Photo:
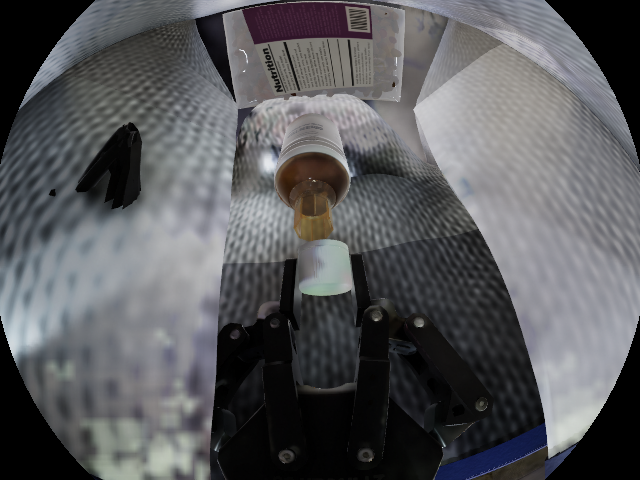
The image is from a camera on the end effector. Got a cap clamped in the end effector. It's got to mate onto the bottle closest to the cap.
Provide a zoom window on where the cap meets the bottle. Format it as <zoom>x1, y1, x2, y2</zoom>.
<zoom>250, 190, 370, 310</zoom>
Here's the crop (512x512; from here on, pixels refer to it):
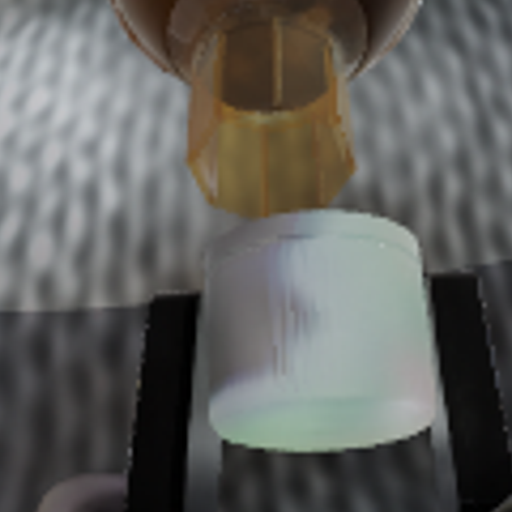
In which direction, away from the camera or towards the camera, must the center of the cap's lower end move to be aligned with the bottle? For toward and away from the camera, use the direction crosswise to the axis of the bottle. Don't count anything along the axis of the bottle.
Towards
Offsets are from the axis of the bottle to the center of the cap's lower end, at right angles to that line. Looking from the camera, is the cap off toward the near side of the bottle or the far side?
Far side
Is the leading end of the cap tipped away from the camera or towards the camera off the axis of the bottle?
Towards
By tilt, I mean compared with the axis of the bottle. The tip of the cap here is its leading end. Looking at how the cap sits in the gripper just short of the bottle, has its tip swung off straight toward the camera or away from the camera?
Its tip has swung 18° toward the camera.
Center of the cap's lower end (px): (311, 257)
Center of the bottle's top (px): (271, 165)
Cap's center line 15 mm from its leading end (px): (315, 359)
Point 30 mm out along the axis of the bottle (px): (273, 326)
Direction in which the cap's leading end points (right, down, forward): [-0.03, -0.90, 0.43]
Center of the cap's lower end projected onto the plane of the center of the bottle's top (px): (307, 172)
